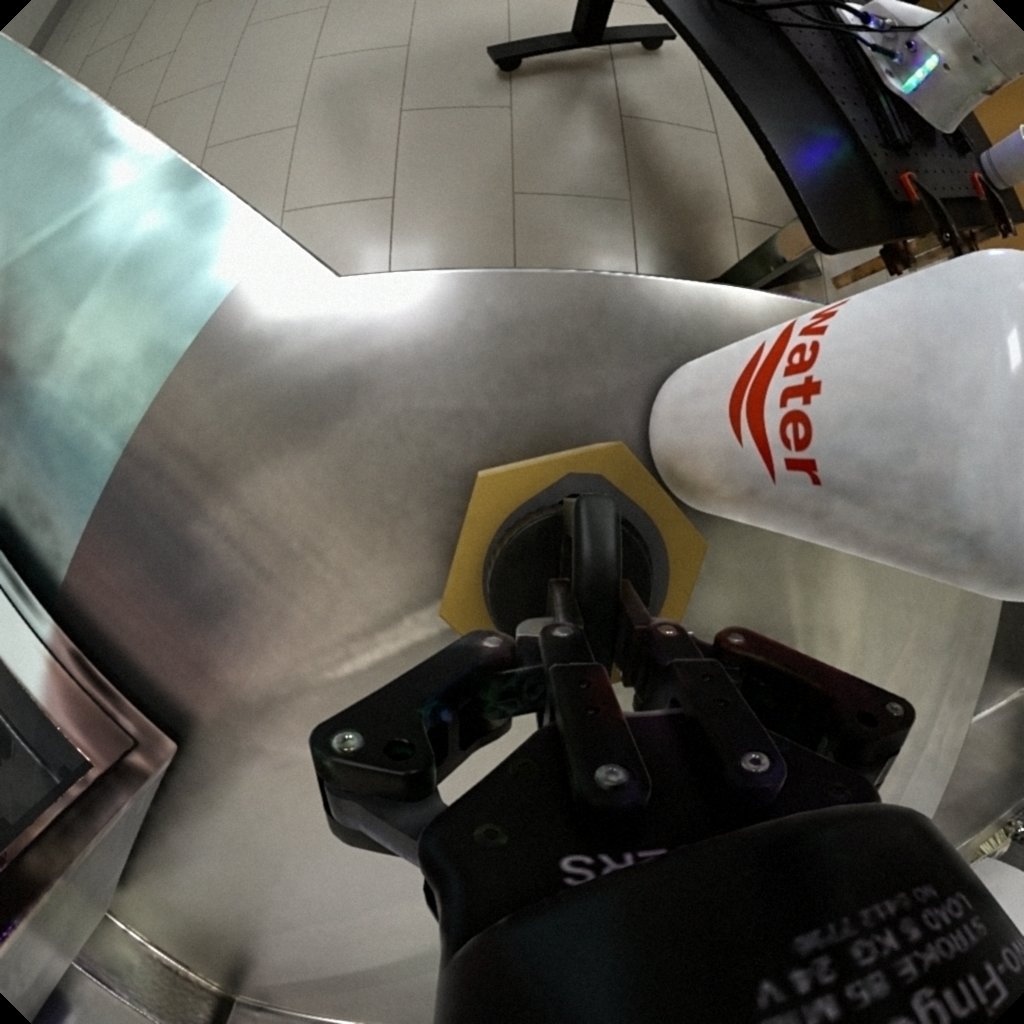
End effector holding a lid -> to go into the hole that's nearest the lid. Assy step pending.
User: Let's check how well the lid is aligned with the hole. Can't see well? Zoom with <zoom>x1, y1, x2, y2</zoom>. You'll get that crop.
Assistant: <zoom>370, 380, 700, 710</zoom>
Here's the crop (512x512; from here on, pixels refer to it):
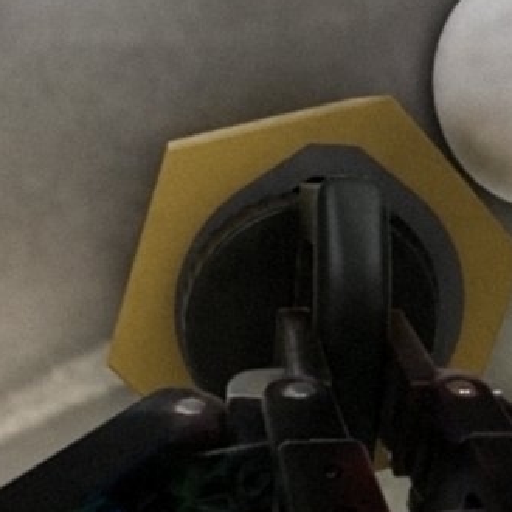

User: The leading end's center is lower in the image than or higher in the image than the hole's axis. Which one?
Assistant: Higher

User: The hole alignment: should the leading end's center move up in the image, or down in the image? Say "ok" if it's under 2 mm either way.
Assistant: ok

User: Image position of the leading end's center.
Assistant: (301, 309)

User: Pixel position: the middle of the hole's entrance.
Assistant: (324, 311)

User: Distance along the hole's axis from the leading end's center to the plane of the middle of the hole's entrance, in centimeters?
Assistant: 0.09 cm

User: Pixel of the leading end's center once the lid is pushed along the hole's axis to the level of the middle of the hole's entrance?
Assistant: (301, 309)
